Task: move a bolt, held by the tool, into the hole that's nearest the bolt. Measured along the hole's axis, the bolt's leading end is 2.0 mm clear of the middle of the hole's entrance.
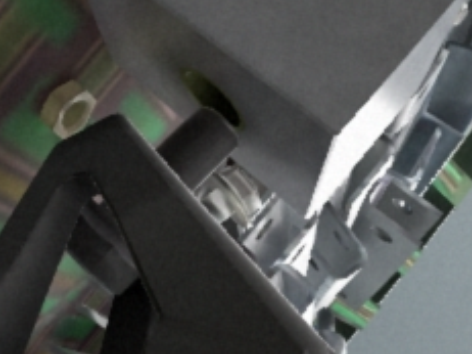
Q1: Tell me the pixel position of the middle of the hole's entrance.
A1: (212, 99)
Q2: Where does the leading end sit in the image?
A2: (222, 123)
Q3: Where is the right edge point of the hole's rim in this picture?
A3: (239, 126)
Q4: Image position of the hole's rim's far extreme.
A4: (205, 108)
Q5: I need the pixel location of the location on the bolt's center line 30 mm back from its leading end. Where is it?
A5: (104, 238)
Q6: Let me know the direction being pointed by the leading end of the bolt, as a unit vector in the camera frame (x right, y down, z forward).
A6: [0.70, -0.69, 0.18]
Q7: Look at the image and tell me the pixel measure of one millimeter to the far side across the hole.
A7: 1.7
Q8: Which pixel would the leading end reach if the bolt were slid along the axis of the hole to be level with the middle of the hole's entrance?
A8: (229, 115)
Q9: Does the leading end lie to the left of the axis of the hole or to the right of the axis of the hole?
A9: Right
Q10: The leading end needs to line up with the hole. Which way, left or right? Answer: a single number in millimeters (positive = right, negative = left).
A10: -4.4
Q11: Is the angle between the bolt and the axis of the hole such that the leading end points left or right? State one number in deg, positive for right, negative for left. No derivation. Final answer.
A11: 2
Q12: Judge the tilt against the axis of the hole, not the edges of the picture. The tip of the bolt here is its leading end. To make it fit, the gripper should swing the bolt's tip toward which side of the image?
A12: Left
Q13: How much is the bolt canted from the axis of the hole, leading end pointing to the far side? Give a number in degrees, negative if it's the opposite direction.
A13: -4
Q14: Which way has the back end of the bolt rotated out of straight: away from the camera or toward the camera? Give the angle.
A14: Away from the camera, 4°
